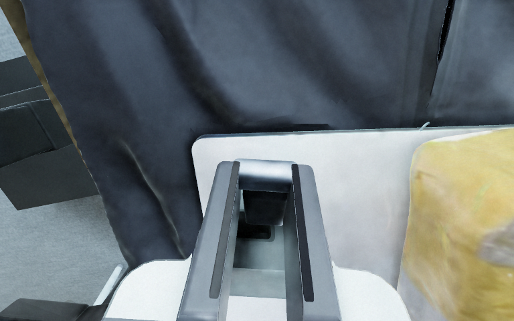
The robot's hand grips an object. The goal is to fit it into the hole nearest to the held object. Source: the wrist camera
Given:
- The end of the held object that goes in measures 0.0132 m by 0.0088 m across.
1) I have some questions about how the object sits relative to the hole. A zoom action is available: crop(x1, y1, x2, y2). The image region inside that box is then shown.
crop(220, 140, 340, 260)
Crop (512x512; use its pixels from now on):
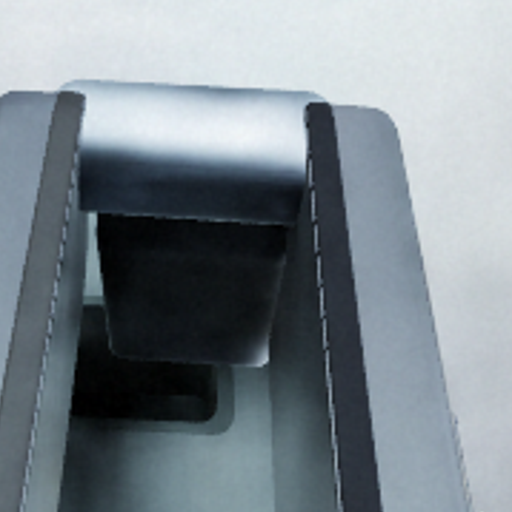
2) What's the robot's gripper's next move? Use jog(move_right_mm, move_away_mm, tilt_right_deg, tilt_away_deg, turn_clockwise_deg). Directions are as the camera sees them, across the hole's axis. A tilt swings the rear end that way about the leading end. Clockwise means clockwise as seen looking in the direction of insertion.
jog(-5.2, -3.3, 0, 2, -1)
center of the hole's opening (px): [126, 360]
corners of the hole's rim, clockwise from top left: [45, 303], [217, 310], [216, 423], [27, 414]
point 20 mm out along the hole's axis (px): [117, 201]
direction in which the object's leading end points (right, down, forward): [0.01, 0.70, 0.71]
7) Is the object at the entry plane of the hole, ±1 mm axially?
yes
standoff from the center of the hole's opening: 0.2 mm
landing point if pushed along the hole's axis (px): [190, 324]
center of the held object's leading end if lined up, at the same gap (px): [126, 359]
